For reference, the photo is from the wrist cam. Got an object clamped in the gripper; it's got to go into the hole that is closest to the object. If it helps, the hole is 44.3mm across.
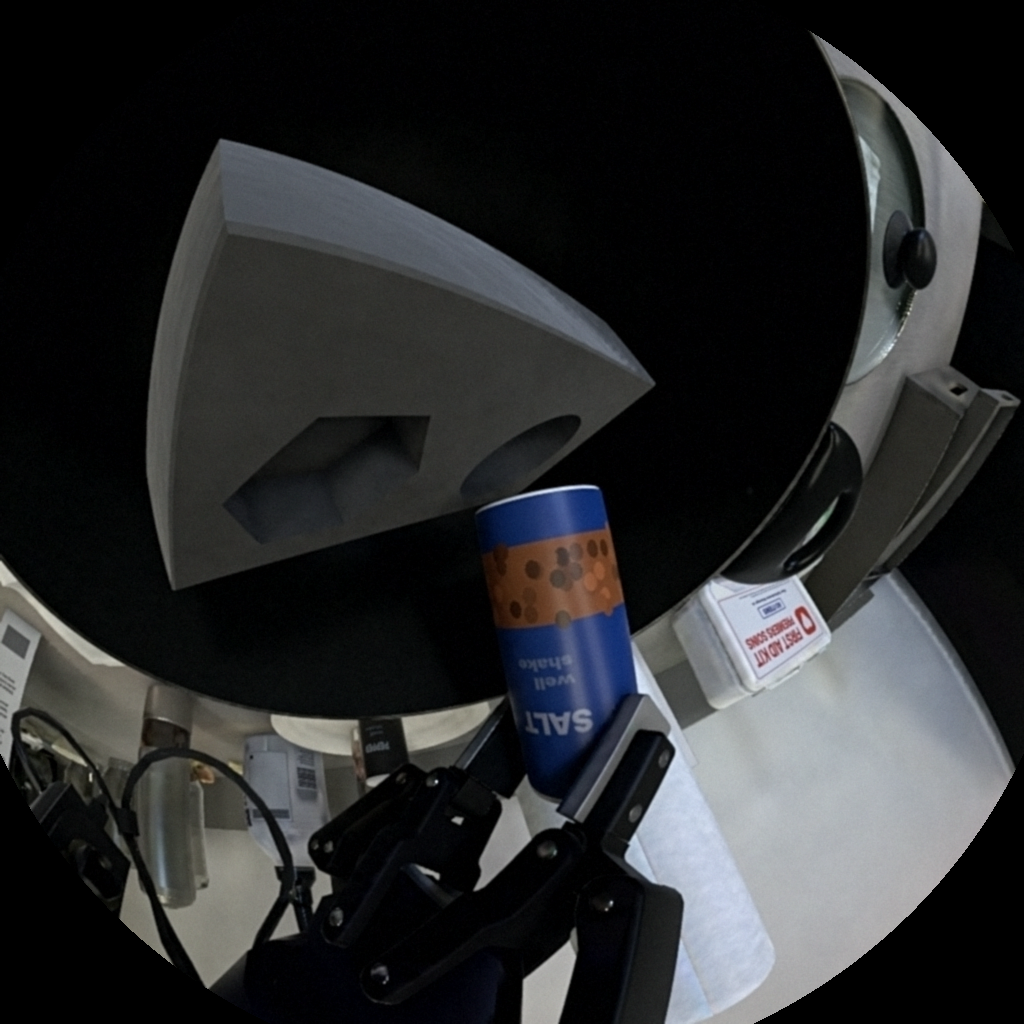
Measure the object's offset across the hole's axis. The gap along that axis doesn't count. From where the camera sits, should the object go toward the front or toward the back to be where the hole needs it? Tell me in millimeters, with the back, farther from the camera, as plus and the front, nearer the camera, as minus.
+3.0 mm
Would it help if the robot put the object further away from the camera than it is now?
Yes
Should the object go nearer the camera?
No
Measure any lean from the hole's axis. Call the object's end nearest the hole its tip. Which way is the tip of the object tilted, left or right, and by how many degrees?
Right, 20 degrees
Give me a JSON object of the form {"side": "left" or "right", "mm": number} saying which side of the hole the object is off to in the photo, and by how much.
{"side": "left", "mm": 3.1}
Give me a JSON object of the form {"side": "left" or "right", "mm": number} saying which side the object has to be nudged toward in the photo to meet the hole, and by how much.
{"side": "right", "mm": 3.1}
